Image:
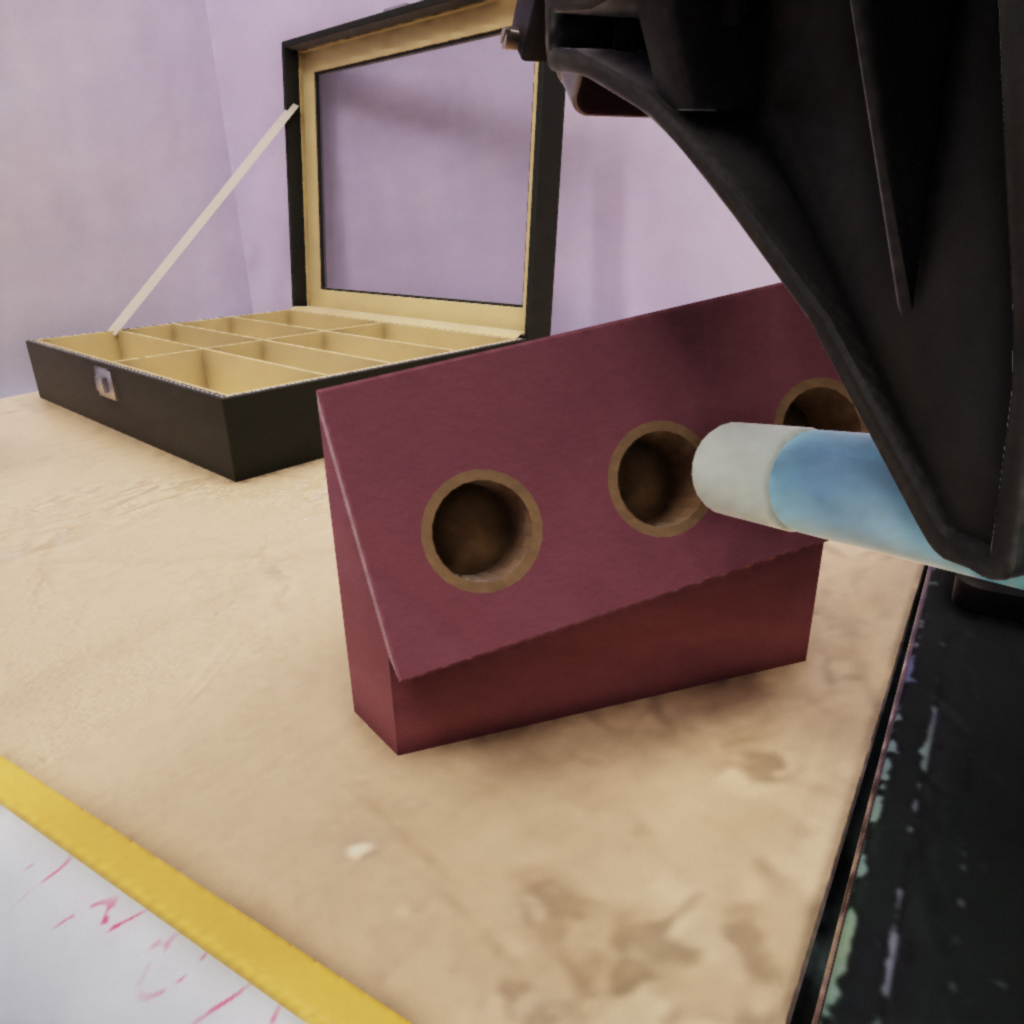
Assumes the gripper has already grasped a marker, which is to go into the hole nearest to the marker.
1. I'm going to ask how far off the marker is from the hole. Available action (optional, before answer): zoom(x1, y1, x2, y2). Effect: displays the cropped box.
zoom(550, 230, 990, 670)
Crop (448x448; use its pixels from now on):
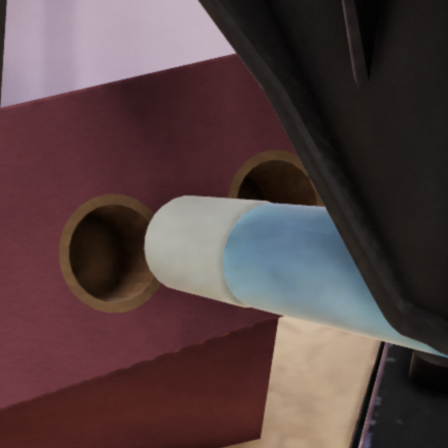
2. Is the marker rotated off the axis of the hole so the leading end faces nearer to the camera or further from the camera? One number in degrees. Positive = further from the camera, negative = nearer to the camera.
-6
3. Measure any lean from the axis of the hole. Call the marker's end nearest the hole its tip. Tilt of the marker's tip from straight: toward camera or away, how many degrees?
Toward, 6°
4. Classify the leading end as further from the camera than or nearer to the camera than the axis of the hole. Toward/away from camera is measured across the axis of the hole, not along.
Further
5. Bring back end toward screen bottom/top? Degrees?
Toward screen top, 10°
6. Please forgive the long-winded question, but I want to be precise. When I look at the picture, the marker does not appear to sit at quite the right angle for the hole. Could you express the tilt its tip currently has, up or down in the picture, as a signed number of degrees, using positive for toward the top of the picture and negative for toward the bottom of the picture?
+10°
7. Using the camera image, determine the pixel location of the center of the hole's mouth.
(114, 253)
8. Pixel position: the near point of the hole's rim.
(69, 258)
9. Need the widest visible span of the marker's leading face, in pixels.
93
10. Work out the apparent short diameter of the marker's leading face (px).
75
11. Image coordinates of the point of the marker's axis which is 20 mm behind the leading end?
(244, 252)
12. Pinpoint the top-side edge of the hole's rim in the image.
(109, 204)
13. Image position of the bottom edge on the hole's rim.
(119, 302)
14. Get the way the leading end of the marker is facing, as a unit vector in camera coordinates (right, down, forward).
[-0.36, -0.16, 0.92]
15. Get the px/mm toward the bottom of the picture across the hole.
4.2
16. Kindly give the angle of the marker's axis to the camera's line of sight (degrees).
37
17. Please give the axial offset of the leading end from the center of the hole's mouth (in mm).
17.7
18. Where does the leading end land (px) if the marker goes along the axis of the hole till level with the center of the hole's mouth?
(141, 246)
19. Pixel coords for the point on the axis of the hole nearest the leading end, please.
(150, 249)
